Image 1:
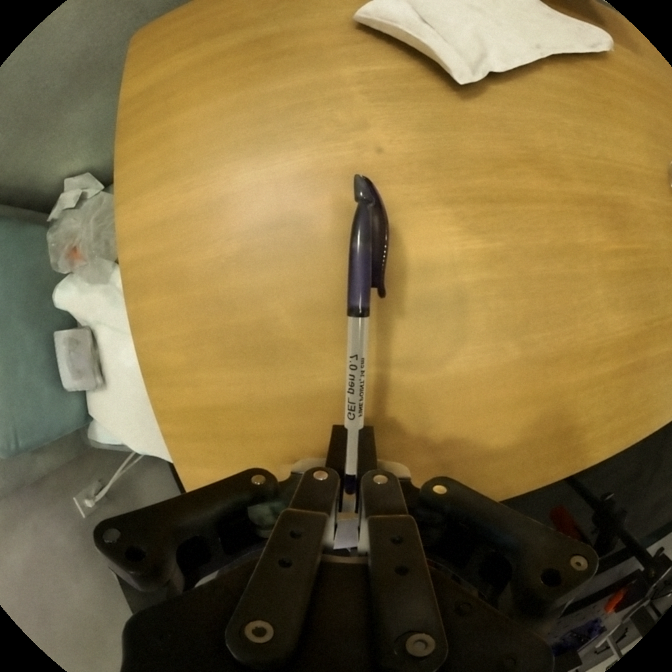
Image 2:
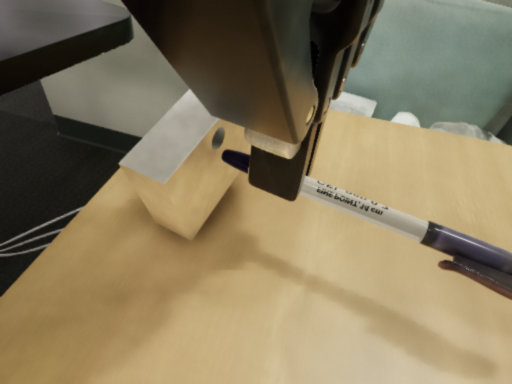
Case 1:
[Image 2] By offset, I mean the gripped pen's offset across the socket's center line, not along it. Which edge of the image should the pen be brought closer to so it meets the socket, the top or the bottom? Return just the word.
top

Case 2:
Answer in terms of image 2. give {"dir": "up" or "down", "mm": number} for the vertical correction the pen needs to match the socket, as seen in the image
{"dir": "up", "mm": 5.7}

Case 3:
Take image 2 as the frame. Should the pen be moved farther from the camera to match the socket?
No
